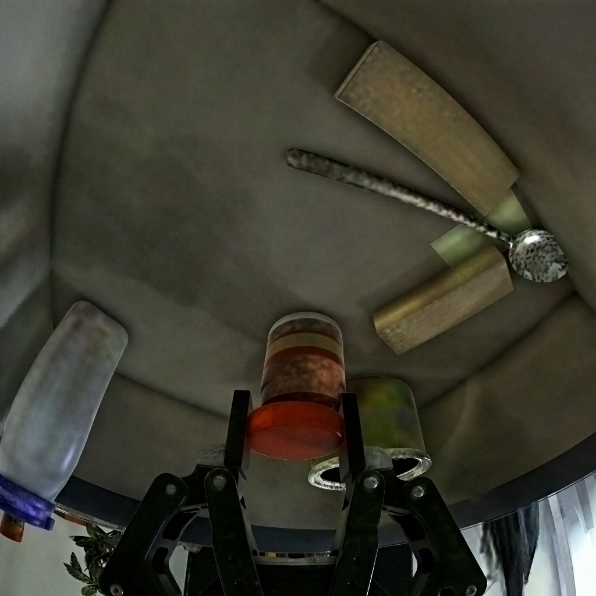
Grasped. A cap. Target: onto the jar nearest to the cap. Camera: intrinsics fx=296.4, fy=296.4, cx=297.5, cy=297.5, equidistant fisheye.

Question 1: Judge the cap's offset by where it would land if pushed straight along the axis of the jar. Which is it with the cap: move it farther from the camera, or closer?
Move it farther from the camera, 2.7 mm.

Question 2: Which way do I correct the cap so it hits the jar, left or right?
right

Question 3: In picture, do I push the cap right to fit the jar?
Yes

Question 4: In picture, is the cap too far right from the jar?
No
